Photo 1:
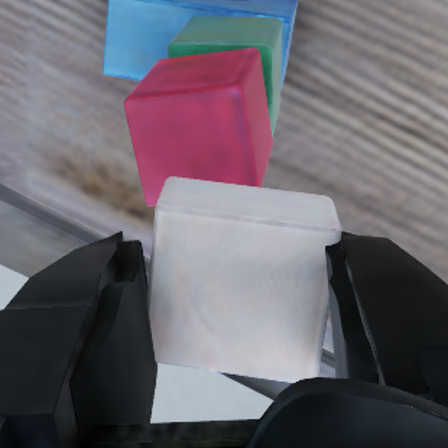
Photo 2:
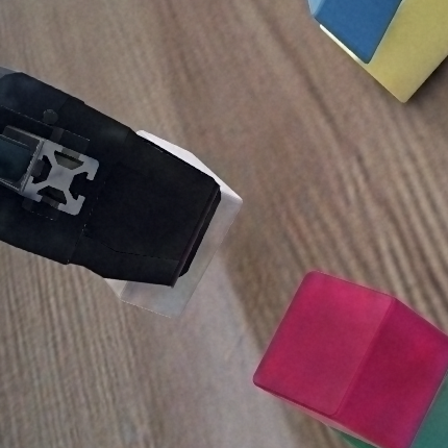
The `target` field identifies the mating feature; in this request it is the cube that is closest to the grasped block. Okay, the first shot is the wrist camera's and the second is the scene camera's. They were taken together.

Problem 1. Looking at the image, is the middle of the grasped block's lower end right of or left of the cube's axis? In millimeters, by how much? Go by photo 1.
right, 17.6 mm

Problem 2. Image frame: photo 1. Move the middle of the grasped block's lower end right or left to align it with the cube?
left

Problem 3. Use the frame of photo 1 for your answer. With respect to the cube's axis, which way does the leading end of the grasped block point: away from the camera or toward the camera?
away

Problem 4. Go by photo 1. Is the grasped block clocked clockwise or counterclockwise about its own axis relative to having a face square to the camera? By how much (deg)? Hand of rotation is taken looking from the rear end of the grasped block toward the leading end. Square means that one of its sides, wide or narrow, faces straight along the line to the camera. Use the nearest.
clockwise, 4 deg

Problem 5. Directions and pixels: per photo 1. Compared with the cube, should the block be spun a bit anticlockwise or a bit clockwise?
anticlockwise

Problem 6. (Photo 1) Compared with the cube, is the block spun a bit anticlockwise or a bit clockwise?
clockwise

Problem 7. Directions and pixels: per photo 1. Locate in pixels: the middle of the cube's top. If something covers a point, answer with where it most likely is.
x=190, y=150

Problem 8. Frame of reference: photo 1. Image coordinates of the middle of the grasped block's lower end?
x=239, y=257

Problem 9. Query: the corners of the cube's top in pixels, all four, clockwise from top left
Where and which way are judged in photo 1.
x=119, y=97, x=241, y=85, x=261, y=203, x=145, y=208

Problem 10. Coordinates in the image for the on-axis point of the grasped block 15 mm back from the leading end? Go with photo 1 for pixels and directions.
x=237, y=298

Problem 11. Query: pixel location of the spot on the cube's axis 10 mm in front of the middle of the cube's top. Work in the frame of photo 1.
x=180, y=170

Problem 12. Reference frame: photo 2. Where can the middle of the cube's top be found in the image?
x=318, y=339

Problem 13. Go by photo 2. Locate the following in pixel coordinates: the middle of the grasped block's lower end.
x=186, y=234

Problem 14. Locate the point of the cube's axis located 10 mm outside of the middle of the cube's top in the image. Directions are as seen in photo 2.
x=291, y=323

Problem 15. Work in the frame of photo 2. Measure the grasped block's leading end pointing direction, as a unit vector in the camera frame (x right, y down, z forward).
[0.72, 0.33, 0.61]

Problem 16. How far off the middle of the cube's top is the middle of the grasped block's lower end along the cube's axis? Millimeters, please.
34.4 mm

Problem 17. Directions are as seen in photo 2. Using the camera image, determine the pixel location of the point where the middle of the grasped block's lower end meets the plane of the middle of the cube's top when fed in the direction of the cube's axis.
x=286, y=295

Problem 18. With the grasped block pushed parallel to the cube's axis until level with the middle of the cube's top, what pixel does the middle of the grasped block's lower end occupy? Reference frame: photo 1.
x=262, y=172

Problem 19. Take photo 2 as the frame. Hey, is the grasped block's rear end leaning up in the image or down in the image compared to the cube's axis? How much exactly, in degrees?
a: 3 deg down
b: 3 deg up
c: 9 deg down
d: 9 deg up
c

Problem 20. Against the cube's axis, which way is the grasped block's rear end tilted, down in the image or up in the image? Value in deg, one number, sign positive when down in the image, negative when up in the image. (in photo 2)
9

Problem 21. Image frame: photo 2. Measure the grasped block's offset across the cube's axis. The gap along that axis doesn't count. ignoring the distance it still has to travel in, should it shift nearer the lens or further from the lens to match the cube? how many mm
nearer the lens, 17.0 mm

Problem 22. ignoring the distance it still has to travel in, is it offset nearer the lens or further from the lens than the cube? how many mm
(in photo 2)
further from the lens, 17.0 mm
